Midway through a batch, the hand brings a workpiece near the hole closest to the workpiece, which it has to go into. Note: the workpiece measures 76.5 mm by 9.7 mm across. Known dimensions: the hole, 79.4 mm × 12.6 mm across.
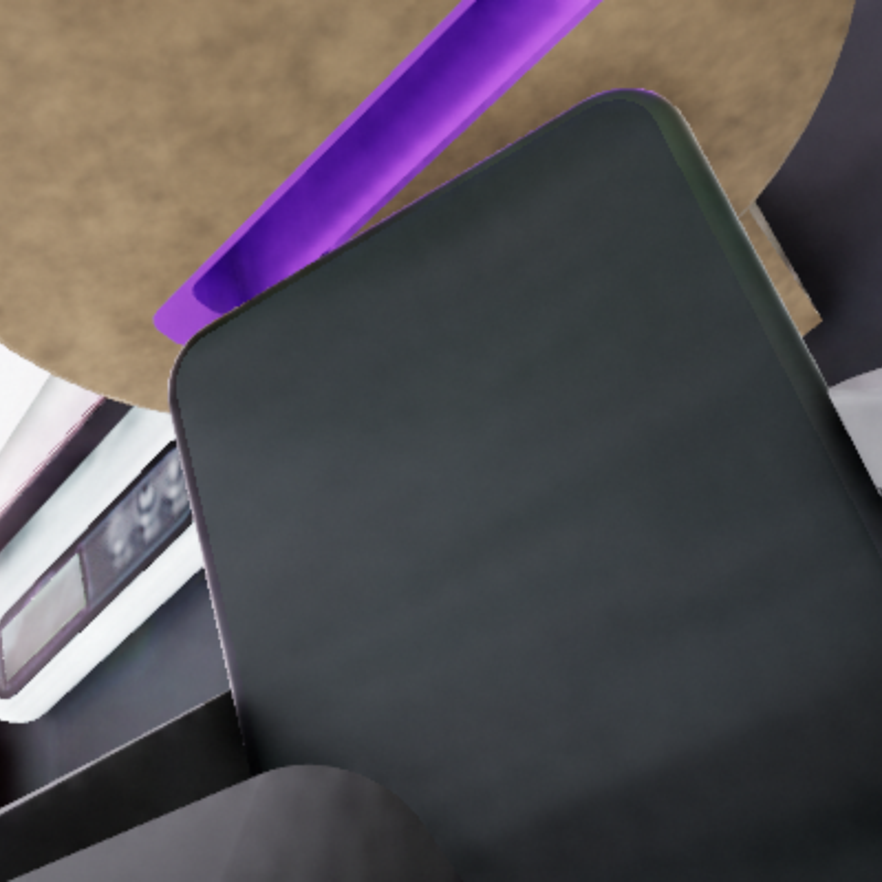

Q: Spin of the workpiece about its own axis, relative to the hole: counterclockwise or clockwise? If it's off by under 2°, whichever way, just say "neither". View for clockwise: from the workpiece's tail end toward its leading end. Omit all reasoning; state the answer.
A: Clockwise

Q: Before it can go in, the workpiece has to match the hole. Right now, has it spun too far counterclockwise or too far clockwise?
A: clockwise

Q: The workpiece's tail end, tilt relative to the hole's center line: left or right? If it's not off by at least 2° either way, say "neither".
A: neither

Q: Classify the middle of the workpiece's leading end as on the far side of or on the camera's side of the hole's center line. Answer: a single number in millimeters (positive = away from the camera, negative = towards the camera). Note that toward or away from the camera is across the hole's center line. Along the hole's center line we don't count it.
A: 3.0

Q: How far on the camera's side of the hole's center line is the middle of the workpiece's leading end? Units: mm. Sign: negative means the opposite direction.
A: -3.0

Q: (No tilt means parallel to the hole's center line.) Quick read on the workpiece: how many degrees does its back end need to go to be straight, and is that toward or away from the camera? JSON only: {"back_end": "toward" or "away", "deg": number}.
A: {"back_end": "toward", "deg": 5}

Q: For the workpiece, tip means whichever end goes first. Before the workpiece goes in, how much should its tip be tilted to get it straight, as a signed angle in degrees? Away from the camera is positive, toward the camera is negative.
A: +5°

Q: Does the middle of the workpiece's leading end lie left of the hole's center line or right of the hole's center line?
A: Left

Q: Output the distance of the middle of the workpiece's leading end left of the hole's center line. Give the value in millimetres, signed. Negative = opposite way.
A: 3.5

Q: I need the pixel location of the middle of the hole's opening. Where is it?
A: [393, 137]

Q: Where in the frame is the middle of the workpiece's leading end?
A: [395, 228]

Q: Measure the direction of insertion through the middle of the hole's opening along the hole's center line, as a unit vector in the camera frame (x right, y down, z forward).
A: [-0.24, -0.81, 0.53]

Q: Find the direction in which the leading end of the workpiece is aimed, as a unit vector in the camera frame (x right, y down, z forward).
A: [-0.28, -0.84, 0.46]

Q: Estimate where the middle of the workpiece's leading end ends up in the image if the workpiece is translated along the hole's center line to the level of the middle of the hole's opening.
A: [373, 162]

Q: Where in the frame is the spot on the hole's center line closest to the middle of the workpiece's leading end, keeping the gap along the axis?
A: [416, 204]

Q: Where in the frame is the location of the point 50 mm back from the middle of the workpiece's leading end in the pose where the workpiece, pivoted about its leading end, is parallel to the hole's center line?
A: [505, 558]

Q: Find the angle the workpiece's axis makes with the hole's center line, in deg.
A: 5°
